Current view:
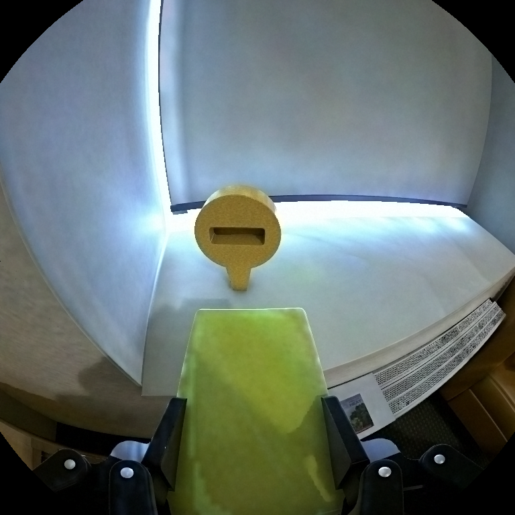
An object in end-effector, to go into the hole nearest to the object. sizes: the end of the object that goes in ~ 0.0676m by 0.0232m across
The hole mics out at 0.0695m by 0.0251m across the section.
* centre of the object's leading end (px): (250,319)
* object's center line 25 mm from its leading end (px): (251,350)
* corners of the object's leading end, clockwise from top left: (197,307), (303,305), (298,328), (202,329)
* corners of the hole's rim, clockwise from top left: (208,227), (265,228), (264,245), (210,243)
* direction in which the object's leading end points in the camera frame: [-0.04, -0.49, 0.87]
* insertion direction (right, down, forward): [0.03, -0.61, 0.79]
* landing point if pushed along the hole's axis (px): (257,216)
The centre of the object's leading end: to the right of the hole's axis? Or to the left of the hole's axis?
right
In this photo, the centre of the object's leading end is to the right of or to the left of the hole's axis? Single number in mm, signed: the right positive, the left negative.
21.0
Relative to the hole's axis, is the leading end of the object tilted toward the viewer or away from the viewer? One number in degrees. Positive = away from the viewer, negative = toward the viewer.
9
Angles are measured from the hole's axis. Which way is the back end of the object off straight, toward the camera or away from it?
Toward the camera, by 9°.
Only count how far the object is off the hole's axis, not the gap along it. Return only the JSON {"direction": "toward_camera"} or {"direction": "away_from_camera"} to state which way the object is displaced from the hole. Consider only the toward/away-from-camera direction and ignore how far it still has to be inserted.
{"direction": "toward_camera"}
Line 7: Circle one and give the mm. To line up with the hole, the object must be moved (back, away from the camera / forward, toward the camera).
Back, away from the camera, 31.5 mm
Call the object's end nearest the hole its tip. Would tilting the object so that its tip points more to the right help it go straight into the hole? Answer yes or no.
yes
